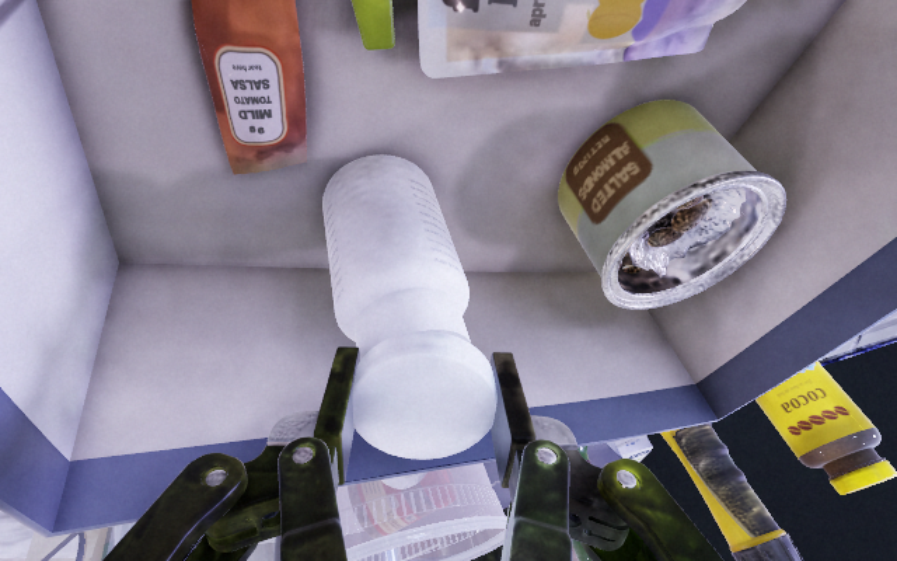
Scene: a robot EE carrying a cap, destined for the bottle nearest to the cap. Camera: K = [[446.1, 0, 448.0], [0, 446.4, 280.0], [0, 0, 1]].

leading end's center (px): x=424, y=386
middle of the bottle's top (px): x=417, y=363
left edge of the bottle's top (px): x=361, y=377
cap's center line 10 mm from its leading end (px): x=424, y=409
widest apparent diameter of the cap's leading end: 141 px
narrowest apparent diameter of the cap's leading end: 102 px
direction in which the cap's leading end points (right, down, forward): [-0.04, -0.52, 0.85]
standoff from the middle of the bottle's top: 11.5 mm
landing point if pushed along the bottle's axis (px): x=417, y=356
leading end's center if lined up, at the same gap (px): x=424, y=392

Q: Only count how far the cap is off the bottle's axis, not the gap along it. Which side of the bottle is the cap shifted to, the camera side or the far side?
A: The camera side, 4.6 mm.

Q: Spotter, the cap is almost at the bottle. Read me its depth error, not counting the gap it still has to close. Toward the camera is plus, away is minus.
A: +4.6 mm

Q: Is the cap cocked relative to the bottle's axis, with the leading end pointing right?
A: yes

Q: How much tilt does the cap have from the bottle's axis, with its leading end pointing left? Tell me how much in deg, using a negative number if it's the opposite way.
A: -10

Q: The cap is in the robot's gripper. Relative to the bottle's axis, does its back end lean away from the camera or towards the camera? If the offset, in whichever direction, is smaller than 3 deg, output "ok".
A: towards

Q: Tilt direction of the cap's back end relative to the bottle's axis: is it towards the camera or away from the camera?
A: towards
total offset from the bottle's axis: 4.7 mm
